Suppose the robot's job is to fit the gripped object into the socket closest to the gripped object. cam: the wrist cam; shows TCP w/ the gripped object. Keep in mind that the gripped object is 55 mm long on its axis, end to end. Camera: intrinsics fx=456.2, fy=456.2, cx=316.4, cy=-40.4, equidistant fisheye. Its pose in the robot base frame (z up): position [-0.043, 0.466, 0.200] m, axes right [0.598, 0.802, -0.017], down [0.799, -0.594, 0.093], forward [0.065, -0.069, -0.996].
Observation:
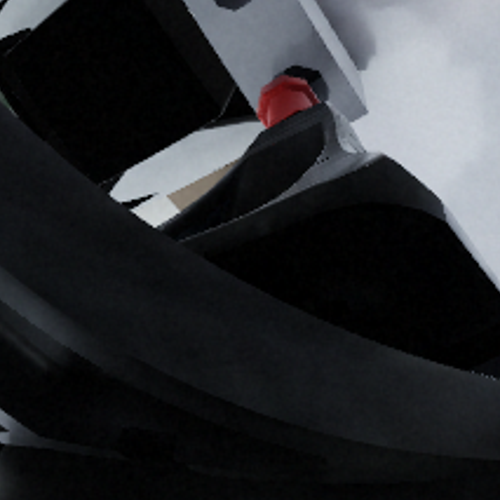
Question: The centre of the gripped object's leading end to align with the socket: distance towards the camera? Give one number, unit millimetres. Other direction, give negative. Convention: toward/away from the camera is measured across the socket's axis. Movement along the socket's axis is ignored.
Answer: -1.7
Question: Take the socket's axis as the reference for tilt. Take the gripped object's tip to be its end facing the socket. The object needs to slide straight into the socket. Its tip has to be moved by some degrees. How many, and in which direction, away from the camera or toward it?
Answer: 9 degrees, toward the camera.
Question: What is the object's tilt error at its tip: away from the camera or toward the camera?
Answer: The tip is off by 9° away from the camera.
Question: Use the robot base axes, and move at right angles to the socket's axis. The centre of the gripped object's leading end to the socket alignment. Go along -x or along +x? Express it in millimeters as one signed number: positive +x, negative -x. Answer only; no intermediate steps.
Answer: +3.9
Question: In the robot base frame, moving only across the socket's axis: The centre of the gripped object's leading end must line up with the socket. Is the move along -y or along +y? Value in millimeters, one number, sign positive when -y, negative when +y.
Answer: -1.4
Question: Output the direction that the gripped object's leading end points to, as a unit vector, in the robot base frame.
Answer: [-0.02, -0.23, -0.97]
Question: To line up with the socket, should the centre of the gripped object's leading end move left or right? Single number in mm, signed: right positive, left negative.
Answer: +3.8
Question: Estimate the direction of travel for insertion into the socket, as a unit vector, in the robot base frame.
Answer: [0.00, 0.00, -1.00]
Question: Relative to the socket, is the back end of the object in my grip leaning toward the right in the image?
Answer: Yes
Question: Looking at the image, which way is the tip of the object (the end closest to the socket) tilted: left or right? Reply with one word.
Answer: left
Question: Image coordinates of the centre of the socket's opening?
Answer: (299, 94)
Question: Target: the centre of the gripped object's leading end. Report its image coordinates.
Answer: (286, 103)
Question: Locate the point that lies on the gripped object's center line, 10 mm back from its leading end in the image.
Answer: (290, 112)
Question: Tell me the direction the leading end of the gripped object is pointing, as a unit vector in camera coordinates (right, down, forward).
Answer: [-0.18, 0.03, 0.98]
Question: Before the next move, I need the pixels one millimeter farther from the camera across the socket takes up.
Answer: 2.5
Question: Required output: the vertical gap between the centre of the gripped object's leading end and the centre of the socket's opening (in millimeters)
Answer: 13.9 mm
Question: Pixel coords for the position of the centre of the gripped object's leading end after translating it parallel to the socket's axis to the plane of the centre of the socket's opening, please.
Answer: (289, 88)
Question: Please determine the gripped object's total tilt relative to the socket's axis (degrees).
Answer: 13°
